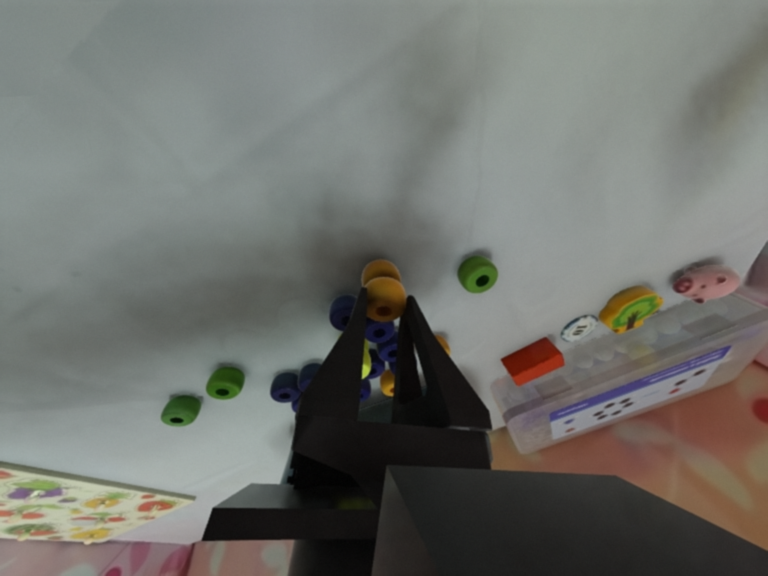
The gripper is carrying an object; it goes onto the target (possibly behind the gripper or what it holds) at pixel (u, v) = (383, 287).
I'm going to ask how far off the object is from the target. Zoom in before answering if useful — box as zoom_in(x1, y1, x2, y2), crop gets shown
zoom_in(330, 250, 430, 350)
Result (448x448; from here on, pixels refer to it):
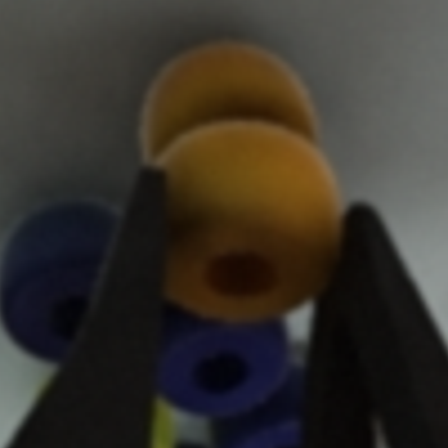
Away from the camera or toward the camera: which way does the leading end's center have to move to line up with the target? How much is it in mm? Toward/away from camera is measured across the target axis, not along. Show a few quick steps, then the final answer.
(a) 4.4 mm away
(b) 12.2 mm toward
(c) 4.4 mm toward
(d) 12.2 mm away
Leading end at (242, 174), target at (237, 166)
Gap along the axis ≈ 8.3 mm
Pushed straight on, it lands at (233, 143)
Its miss has a component of 22.9 px toward the camera
Scale that way ≈ 5.15 px/mm
Offset = 22.9 / 5.15 = 4.4 mm
So: a
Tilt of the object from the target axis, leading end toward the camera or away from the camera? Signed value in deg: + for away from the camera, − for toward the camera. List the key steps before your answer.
Leading end at (242, 174)
10 mm back along its center line: (241, 227)
If it were straight, that would be at (253, 215)
The difference has a component of 9.8 px away from the camera
At about 5.41 px/mm, that's 9.8 / 5.41 = 1.8 mm
Its back end leans asin(1.8 / 10) = 10° that way, so its leading end points toward the camera
So: -10
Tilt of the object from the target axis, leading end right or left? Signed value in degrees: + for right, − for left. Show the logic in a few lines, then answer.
Leading end at (242, 174)
10 mm back along its center line: (241, 227)
If it were straight, that would be at (253, 215)
The difference has a component of 14.3 px left
At about 7.01 px/mm, that's 14.3 / 7.01 = 2.0 mm
Its back end leans asin(2.0 / 10) = 12° that way, so its leading end points right
So: +12
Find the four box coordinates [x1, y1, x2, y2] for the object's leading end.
[155, 114, 327, 228]
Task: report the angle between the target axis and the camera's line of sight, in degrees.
37
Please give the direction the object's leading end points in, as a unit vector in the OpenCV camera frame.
[0.01, -0.75, 0.66]
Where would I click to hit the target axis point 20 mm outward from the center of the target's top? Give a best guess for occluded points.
(259, 246)
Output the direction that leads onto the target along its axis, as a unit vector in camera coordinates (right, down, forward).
[-0.16, -0.58, 0.80]
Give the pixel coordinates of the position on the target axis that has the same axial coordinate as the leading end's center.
(246, 197)
